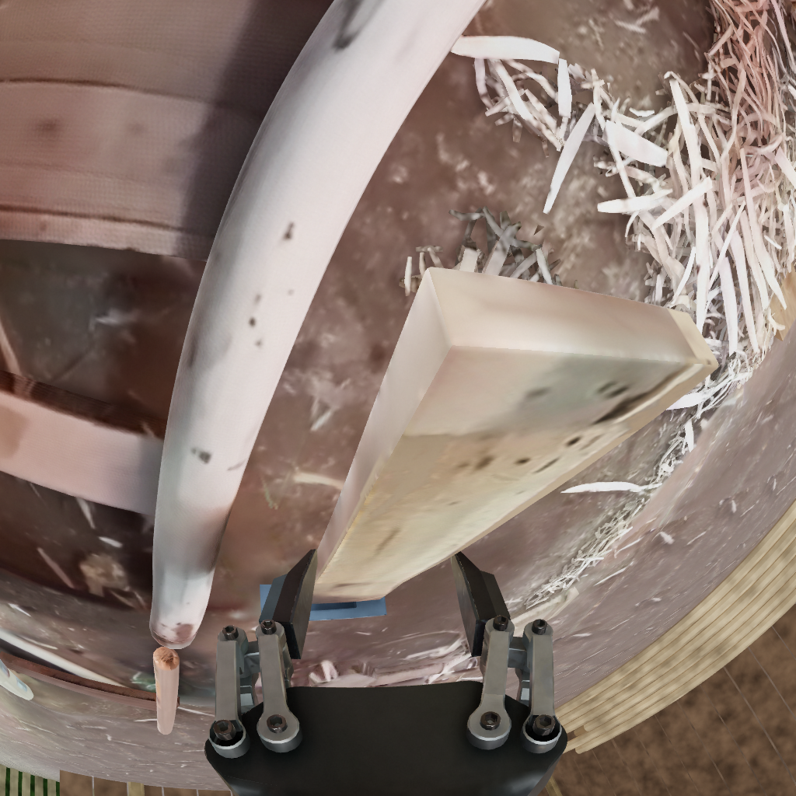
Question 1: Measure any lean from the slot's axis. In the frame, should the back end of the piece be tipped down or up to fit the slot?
down
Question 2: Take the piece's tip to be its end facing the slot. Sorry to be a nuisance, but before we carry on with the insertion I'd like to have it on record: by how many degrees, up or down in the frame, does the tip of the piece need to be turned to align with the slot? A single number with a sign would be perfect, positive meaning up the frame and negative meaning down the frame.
+2°
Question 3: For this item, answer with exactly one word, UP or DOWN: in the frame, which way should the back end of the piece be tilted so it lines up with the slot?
DOWN
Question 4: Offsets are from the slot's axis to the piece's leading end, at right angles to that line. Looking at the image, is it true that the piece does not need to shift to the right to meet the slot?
Yes
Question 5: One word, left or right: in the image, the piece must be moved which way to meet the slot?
left
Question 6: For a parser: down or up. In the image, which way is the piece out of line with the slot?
up
